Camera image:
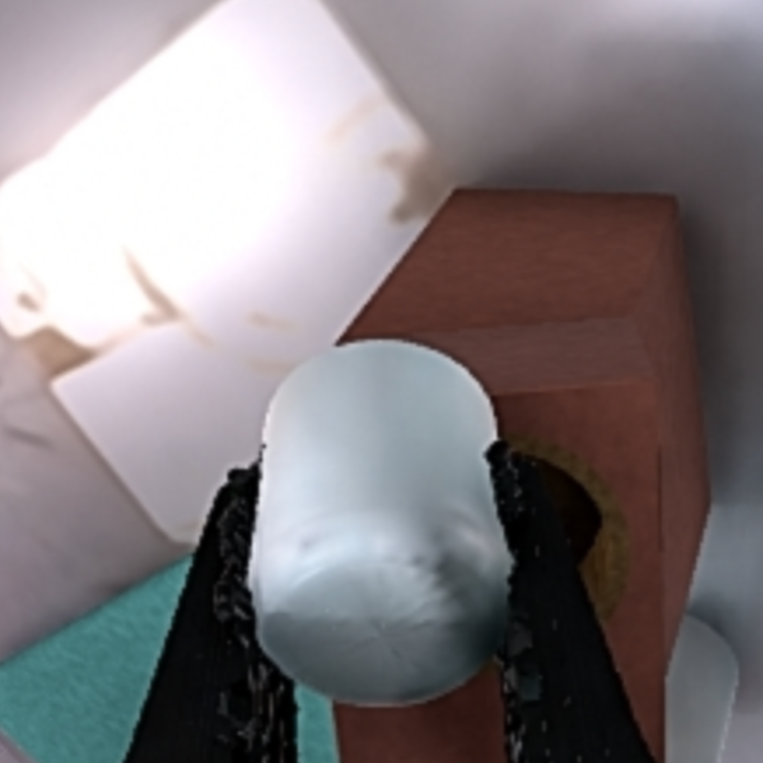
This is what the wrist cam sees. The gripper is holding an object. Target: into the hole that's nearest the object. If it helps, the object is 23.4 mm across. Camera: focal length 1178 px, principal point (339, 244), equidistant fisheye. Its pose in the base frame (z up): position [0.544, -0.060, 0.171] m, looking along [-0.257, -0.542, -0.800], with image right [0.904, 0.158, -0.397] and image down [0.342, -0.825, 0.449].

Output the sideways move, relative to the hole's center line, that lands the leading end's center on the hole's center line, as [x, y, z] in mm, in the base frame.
[16.3, -11.8, 2.1]
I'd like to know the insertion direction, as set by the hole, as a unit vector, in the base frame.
[-0.16, -0.38, -0.91]
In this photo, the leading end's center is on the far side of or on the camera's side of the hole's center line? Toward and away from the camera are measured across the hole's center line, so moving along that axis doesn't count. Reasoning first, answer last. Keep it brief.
Leading end at (380, 436), hole at (496, 559)
Gap along the axis ≈ 7.3 mm
Pushed straight in, it lands at (388, 416)
Its miss has a component of 118.0 px towards the camera
Scale that way ≈ 8.56 px/mm
Offset = 118.0 / 8.56 = 13.8 mm
Answer: Camera's side
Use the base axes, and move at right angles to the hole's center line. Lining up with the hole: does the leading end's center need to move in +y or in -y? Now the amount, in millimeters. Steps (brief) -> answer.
Move right ≈ 14.8 mm, along [0.98, 0.06, -0.20]
Move away from the camera ≈ 13.8 mm, along [0.13, -0.92, 0.37]
y: 14.8 × 0.06 + 13.8 × -0.92 = -11.8 mm
Answer: 11.8 mm -y
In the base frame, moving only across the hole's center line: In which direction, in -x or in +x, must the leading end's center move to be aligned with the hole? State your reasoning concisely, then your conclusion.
Move right ≈ 14.8 mm, along [0.98, 0.06, -0.20]
Move away from the camera ≈ 13.8 mm, along [0.13, -0.92, 0.37]
x: 14.8 × 0.98 + 13.8 × 0.13 = 16.3 mm
Answer: +x
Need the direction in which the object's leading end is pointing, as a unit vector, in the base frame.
[-0.36, -0.08, -0.93]
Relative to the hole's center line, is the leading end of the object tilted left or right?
Left
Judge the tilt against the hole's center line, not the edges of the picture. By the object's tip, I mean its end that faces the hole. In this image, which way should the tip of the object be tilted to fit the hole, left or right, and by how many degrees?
Right, 10 degrees
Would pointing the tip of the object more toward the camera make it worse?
Yes
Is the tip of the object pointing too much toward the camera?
Yes
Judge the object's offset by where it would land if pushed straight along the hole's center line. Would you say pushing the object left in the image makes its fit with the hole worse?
Yes
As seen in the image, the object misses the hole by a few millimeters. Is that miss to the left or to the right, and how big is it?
To the left, 14.8 mm
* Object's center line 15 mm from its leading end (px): (380, 536)
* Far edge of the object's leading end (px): (359, 521)
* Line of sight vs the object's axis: 38 degrees
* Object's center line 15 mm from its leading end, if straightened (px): (359, 487)
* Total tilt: 21 degrees
